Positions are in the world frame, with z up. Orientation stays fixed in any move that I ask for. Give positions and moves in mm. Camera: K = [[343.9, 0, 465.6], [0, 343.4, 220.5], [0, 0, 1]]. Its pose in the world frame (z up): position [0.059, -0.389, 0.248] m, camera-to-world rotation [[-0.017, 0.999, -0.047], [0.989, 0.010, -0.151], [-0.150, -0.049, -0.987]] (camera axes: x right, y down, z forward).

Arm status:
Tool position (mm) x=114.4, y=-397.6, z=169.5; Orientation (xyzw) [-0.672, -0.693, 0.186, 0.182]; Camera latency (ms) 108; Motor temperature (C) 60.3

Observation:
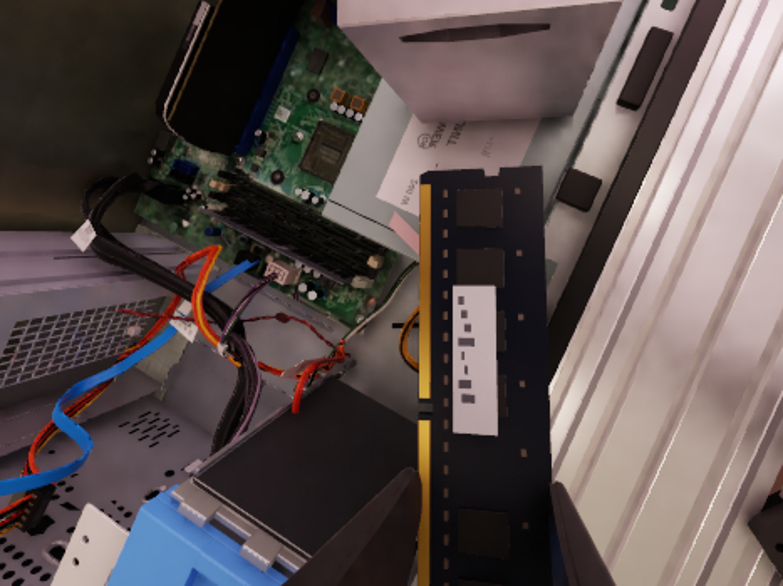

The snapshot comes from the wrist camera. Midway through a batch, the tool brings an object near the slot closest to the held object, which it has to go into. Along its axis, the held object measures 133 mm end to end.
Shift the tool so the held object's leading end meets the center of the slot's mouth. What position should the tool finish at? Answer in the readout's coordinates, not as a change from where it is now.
x=89.1, y=-397.8, z=184.3

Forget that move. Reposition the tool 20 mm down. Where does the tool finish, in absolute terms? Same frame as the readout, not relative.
x=114.4, y=-397.6, z=149.5
